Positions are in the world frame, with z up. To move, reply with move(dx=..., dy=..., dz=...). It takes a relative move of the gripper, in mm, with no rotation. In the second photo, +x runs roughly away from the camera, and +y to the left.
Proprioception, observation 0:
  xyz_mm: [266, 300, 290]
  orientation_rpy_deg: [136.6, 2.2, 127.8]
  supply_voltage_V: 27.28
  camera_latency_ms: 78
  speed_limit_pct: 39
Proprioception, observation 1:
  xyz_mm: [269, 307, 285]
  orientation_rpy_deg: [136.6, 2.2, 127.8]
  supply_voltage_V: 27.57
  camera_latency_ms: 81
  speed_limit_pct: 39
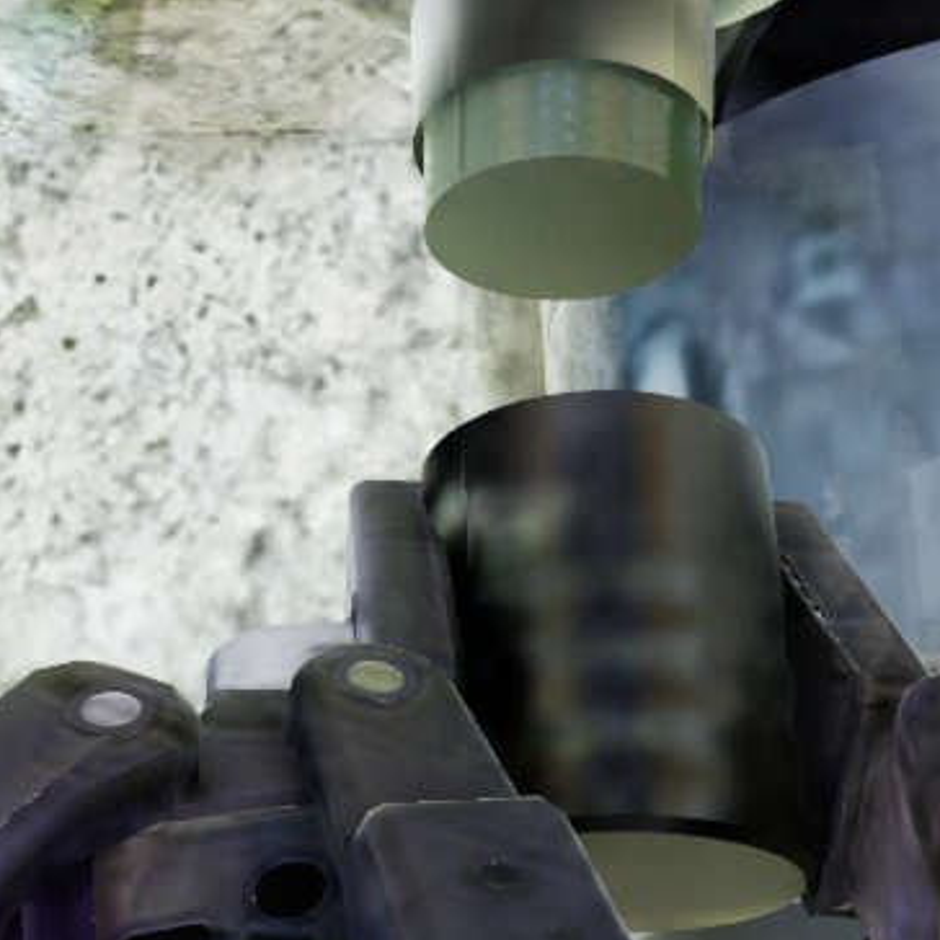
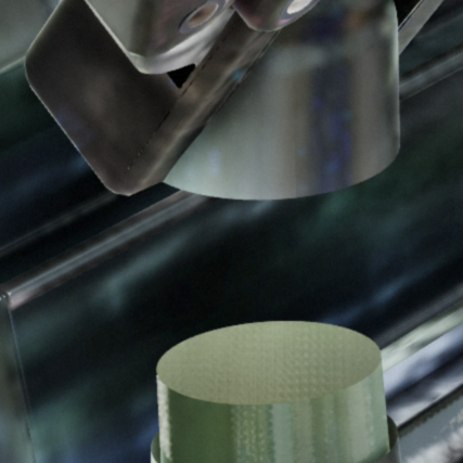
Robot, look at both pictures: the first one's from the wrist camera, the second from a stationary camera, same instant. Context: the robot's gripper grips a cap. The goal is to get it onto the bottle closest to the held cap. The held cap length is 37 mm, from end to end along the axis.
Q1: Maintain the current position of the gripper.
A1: move(dx=0, dy=0, dz=0)
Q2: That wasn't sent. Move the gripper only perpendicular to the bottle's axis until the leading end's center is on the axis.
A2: move(dx=5, dy=1, dz=0)
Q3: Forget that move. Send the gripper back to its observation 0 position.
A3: move(dx=-3, dy=-7, dz=5)
